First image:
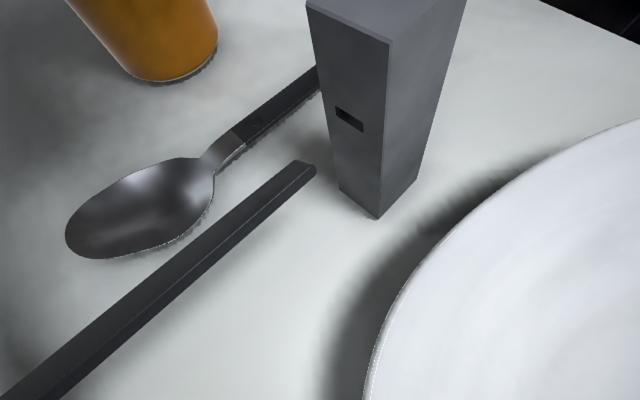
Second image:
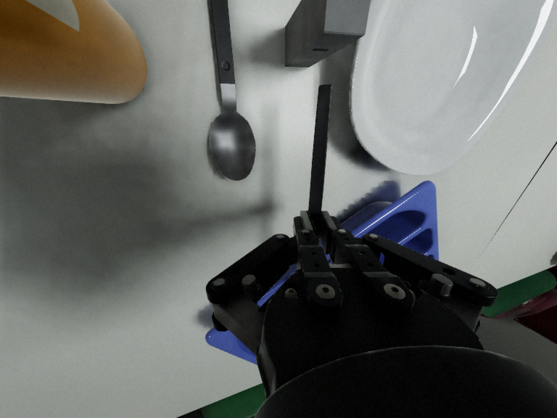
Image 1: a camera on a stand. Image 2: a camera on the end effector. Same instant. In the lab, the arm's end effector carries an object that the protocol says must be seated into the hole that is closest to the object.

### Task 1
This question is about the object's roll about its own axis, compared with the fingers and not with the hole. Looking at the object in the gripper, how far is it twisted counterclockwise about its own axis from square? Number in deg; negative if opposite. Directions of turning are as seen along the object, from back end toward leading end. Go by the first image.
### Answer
18

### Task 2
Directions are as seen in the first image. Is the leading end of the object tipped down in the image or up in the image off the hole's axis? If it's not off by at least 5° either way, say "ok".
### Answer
ok

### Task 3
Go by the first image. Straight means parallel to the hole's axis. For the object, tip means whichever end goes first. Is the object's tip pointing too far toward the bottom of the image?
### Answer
Yes

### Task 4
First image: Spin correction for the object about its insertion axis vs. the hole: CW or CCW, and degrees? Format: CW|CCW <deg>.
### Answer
CW 30

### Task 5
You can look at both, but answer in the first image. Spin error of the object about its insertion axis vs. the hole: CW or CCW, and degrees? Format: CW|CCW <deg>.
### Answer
CCW 30

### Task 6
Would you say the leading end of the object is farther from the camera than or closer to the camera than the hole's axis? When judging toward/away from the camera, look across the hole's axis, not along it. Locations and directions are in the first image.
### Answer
Closer

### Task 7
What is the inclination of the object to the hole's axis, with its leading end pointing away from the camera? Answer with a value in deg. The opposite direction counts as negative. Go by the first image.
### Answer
2
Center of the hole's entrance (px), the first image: (349, 119)
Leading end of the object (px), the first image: (308, 163)
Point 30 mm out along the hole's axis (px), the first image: (268, 193)
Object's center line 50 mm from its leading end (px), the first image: (124, 316)
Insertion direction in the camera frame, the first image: [0.70, -0.68, 0.23]
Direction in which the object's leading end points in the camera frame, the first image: [0.72, -0.64, 0.27]
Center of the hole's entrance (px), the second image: (320, 49)
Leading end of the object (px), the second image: (325, 84)
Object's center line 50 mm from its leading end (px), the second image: (318, 161)
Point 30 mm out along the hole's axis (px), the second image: (316, 104)
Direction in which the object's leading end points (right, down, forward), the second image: [0.00, -0.91, -0.41]
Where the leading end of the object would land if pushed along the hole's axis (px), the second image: (328, 48)
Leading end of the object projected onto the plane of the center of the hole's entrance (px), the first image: (359, 116)

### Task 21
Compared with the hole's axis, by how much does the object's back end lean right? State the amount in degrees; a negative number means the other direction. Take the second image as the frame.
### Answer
0
